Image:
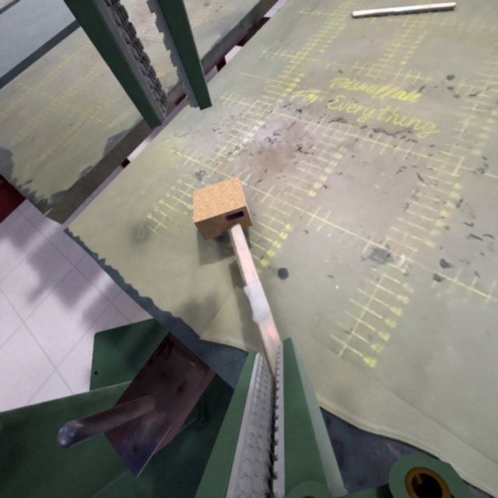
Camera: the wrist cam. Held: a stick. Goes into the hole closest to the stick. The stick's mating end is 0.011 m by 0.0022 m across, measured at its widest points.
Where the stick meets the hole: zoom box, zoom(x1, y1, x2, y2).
zoom(180, 190, 280, 290)
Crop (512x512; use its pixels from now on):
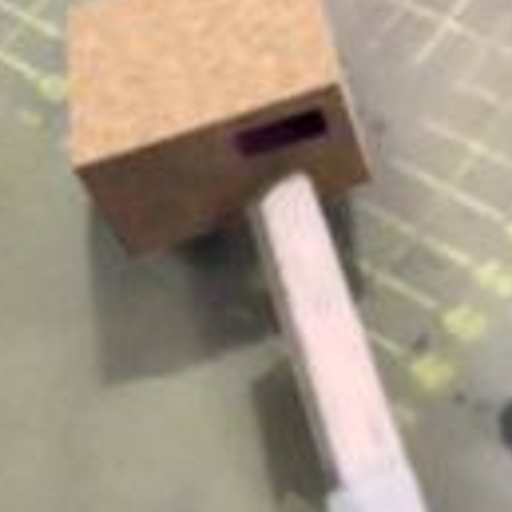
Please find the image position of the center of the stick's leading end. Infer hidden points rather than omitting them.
(274, 181)
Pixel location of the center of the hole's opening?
(281, 133)
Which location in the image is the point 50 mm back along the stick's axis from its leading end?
(360, 452)
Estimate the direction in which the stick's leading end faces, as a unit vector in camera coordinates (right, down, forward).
[-0.27, -0.77, 0.58]
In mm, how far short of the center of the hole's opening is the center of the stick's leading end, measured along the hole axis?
5.2 mm
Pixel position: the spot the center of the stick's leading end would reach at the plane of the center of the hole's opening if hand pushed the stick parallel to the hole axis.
(270, 159)
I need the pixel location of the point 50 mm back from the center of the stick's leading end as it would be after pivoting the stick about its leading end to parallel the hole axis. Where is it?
(326, 445)
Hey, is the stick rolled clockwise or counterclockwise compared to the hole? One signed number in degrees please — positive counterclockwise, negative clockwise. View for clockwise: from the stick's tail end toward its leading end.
14
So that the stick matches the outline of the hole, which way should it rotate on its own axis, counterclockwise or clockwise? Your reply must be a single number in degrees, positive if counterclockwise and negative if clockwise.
-14
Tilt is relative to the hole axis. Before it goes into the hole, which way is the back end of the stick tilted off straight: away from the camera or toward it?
The back end is tilted 4° away from the camera.
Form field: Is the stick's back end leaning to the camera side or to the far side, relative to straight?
The back end leans 4° to the far side.
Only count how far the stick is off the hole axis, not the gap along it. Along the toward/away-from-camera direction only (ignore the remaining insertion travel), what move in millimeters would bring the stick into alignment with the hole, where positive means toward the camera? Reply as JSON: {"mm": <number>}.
{"mm": 4.9}
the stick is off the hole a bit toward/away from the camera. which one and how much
away, 4.9 mm
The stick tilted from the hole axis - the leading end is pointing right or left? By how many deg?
left, 5 degrees
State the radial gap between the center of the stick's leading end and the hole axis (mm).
5.6 mm
